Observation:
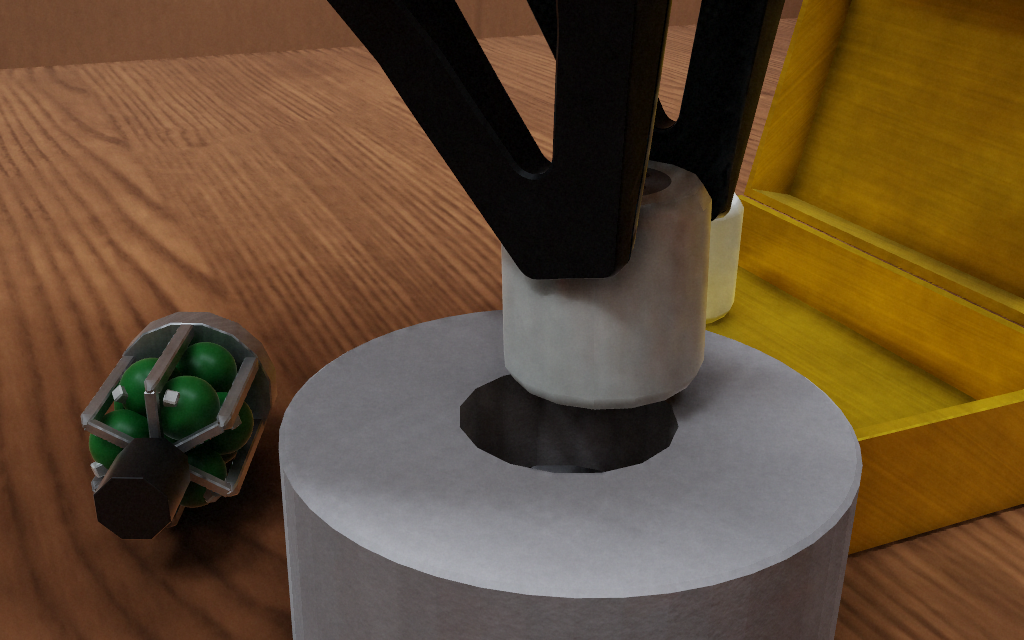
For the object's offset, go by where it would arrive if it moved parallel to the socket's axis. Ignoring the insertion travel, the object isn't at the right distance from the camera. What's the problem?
It's too far from the camera.

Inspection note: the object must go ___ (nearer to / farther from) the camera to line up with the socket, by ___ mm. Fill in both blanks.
Nearer to, 9.1 mm

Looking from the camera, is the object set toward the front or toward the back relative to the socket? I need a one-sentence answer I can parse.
It is set toward the back.

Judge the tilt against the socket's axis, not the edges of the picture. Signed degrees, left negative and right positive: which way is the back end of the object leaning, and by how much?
-2°

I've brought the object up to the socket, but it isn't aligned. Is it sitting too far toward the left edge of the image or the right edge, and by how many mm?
The right edge, 4.8 mm

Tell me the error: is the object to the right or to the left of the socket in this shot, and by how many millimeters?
To the right, 4.8 millimeters
